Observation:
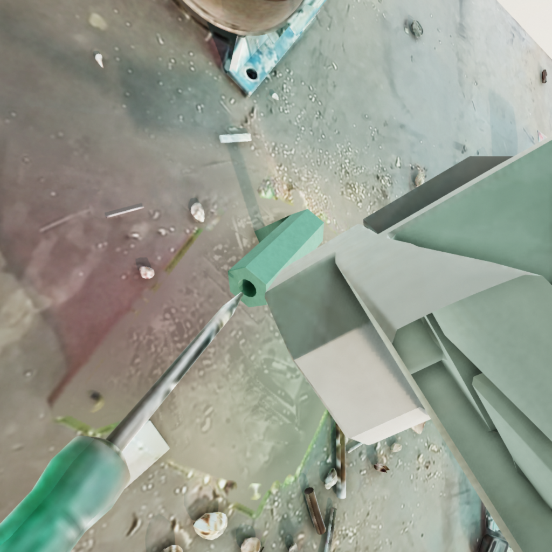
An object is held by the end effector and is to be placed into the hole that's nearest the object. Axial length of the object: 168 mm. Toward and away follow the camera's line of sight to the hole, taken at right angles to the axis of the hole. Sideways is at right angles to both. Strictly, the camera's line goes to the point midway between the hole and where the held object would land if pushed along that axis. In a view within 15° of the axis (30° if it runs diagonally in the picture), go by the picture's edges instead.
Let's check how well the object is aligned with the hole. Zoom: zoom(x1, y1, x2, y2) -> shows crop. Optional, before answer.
zoom(190, 250, 290, 350)
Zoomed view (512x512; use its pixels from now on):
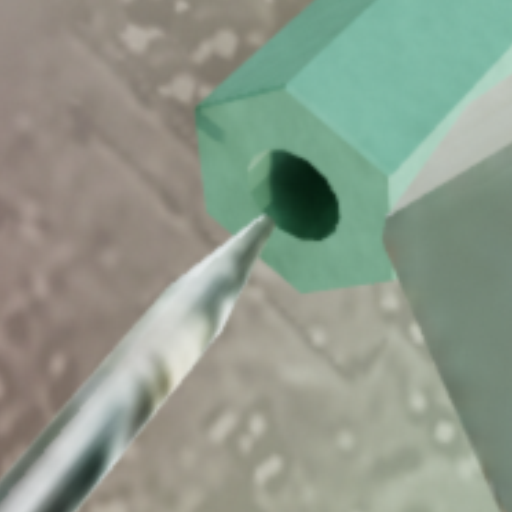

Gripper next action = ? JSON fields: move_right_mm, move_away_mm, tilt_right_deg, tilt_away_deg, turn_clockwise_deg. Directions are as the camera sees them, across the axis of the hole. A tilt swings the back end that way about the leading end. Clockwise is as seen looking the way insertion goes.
{"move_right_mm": 0.0, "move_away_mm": -0.2, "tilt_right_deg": -3, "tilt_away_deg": 13, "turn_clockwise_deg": 0}

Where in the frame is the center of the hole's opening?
x=293, y=195

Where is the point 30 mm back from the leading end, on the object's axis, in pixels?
x=94, y=428

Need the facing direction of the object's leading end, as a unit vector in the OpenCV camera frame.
[0.33, -0.45, 0.83]

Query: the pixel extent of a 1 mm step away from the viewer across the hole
7.3

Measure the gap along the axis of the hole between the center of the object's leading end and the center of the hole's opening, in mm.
4.0 mm

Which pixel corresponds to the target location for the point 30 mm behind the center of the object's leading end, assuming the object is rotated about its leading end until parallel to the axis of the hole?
x=41, y=453

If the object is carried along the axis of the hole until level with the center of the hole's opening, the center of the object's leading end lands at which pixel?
x=292, y=197

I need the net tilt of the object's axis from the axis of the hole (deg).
13 degrees
